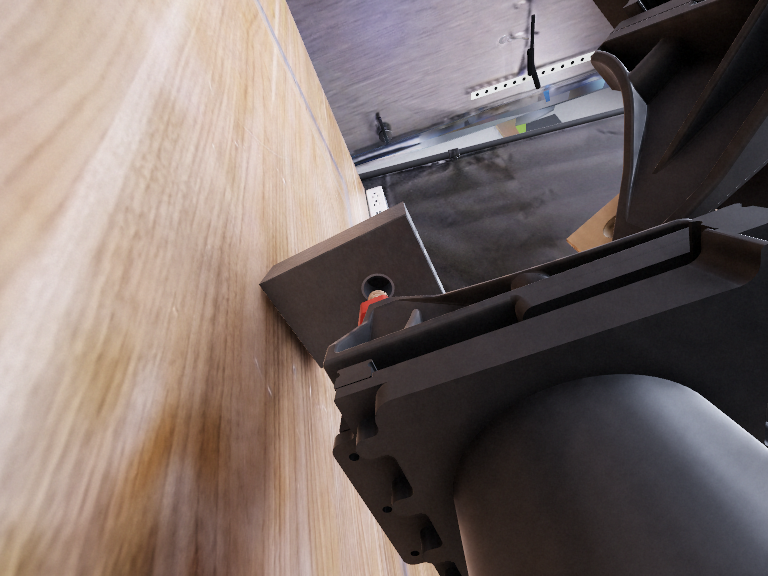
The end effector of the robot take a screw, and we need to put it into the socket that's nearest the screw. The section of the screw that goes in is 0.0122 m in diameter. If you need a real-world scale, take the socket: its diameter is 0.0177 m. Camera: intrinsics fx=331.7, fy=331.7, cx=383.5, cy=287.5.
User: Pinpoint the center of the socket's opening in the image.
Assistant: [377, 288]

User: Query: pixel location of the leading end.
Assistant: [378, 298]

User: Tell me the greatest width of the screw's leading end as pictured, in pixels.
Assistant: 20 px

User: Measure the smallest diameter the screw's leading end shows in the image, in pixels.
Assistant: 18 px

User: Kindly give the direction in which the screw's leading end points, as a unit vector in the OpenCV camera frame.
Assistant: [-0.08, -0.40, 0.91]

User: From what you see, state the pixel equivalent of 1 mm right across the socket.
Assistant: 1.6

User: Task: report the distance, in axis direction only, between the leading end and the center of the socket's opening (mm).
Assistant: 7 mm

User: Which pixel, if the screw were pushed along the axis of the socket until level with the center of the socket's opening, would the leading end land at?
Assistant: [378, 293]

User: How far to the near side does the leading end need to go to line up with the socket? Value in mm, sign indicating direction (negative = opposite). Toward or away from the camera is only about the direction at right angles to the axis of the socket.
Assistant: 3

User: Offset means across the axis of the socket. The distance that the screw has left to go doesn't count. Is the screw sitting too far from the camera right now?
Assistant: Yes

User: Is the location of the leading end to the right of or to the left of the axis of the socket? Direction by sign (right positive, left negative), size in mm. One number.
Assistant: 0
